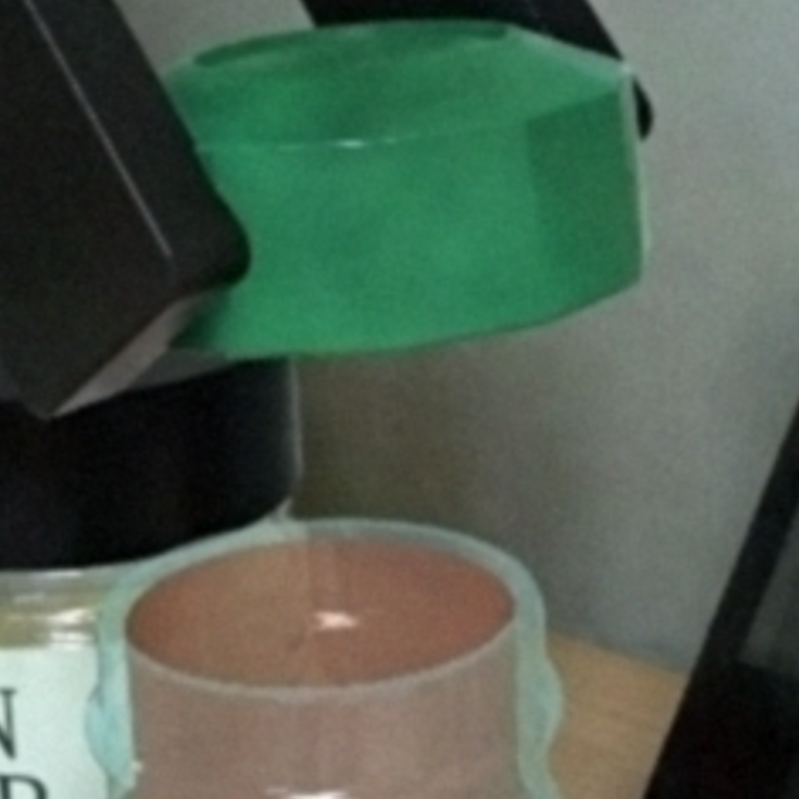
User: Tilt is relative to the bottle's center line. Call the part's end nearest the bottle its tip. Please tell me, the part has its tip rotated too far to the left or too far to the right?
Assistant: Too far to the right.
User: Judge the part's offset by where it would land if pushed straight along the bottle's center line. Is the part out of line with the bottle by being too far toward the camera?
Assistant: Yes
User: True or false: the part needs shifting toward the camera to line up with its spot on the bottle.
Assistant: False
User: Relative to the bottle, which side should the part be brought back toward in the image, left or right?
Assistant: Left
